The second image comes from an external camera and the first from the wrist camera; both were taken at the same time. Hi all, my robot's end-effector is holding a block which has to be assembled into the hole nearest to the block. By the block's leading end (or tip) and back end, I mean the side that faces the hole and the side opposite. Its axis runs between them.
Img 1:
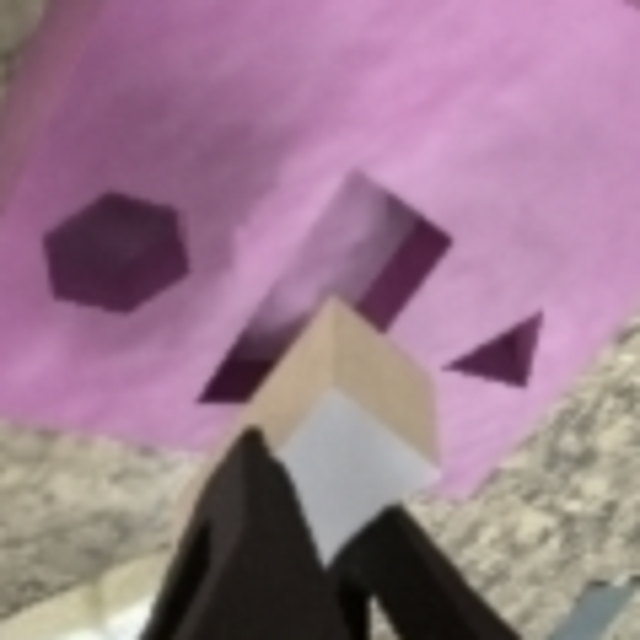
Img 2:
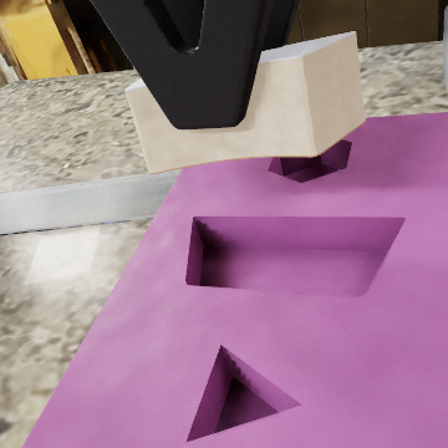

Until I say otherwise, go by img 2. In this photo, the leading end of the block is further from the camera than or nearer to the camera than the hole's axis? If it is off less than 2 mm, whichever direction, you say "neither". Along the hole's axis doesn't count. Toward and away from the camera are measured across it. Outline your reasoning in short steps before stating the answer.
Img 2: leading end at (242, 150), hole at (280, 251)
Img 1: leading end at (308, 431), hole at (331, 310)
Let g be the gap along the axis, d the offset away from img 2's camera, and s the offset to the right in img 2
s ≈ -2.9 mm
In img 2 it looks 22.7 mm out along the axis: 0.74 g + 0.67 d + 0.01 s = 22.7
In img 1 it looks 15.4 mm out along the axis: 0.73 g - 0.29 d - 0.62 s = 15.4
Solving: g = 22.3 mm, d = 9.3 mm
Answer: further

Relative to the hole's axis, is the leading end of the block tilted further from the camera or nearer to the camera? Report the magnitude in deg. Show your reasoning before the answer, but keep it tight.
If it were straight, the block would be seen about 59° from end-on
It's seen about 75° from end-on
Its back end leans 75 - 59 = 16° further from the camera, so its leading end points nearer to the camera
Answer: 16 degrees nearer
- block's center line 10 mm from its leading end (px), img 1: (307, 481)
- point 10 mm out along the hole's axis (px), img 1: (348, 353)
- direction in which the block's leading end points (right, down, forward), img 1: [0.02, -0.71, 0.70]
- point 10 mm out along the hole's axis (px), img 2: (272, 217)
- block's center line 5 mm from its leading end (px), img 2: (238, 127)
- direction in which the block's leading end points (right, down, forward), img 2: [0.23, 0.88, 0.40]
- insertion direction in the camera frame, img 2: [0.26, 0.73, 0.63]
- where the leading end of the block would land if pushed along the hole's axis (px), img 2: (262, 228)
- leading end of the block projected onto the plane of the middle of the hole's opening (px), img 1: (273, 327)

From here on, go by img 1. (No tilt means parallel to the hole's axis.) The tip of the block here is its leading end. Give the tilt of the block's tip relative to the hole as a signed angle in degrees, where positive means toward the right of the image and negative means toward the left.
+14°
